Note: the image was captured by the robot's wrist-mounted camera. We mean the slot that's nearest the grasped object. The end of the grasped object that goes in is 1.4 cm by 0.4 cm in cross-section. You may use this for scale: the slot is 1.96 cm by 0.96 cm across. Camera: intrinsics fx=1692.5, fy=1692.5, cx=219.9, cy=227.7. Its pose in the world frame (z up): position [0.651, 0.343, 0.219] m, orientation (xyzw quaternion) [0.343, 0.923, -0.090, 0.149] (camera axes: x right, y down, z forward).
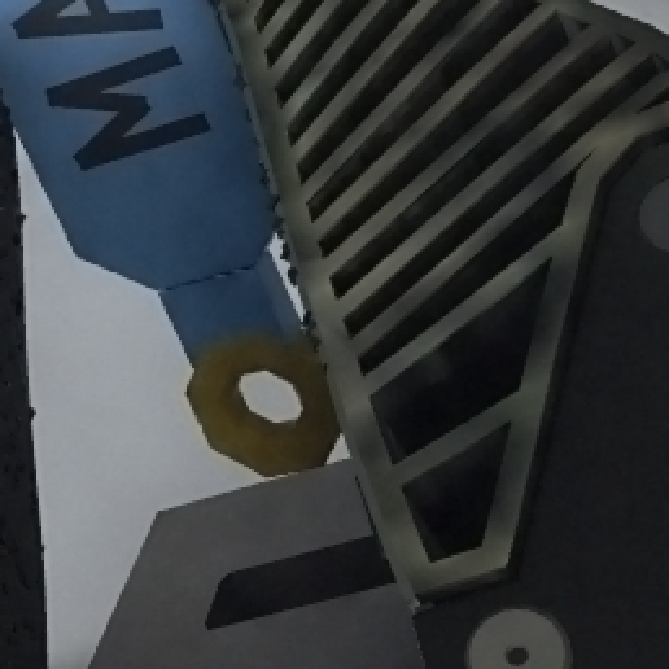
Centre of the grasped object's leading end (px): (300, 463)
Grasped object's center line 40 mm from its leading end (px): (117, 60)
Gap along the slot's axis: 10.4 mm
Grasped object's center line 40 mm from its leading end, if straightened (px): (121, 57)
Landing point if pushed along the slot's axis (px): (342, 560)
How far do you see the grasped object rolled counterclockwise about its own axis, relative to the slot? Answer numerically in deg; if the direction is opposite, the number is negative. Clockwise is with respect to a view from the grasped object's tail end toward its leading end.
-10
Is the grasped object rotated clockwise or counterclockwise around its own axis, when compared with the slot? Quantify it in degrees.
Clockwise, 10°
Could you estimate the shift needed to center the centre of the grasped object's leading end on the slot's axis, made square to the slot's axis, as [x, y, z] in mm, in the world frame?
[3.1, -0.6, 1.4]
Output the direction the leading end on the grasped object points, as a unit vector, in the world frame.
[0.35, 0.82, -0.45]
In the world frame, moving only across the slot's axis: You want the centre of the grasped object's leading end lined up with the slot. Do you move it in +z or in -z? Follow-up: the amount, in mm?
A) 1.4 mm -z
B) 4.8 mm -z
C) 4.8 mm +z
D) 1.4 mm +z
D
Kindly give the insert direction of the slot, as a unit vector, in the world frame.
[0.36, 0.83, -0.43]
